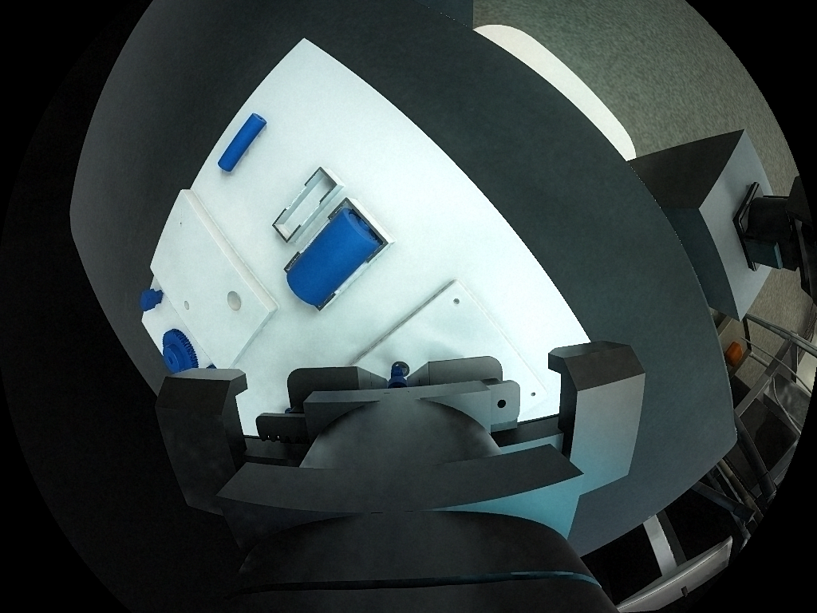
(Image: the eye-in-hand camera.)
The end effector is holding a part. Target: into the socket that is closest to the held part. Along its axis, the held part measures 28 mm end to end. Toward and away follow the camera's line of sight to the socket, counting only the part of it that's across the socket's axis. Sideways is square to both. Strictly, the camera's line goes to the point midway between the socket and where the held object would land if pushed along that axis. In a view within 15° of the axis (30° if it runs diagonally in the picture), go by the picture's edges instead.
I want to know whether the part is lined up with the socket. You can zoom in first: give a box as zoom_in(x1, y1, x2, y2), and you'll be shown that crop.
zoom_in(360, 330, 460, 430)
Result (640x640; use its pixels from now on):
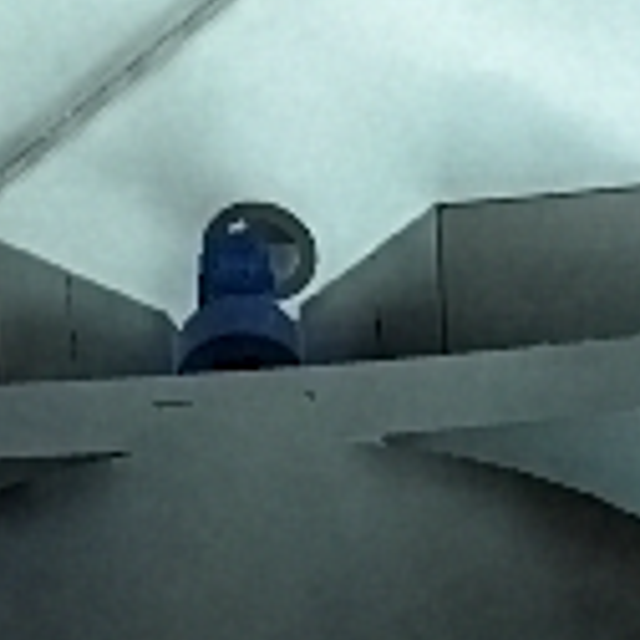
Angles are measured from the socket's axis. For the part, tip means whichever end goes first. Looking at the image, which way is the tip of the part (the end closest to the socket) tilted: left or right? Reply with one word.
left
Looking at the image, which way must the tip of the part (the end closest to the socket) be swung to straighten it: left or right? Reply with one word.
right
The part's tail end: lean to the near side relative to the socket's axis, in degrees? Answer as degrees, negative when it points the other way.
9
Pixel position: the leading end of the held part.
(236, 263)
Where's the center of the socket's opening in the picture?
(259, 253)
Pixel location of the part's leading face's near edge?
(248, 231)
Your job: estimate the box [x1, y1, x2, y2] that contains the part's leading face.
[198, 229, 274, 297]
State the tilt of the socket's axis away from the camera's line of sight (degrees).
32
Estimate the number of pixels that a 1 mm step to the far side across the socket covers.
7.6
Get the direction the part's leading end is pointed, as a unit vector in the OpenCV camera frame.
[-0.05, -0.21, 0.98]
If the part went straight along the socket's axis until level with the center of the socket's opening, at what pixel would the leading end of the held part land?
(250, 231)
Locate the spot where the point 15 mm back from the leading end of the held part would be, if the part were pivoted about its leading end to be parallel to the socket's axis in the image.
(205, 336)
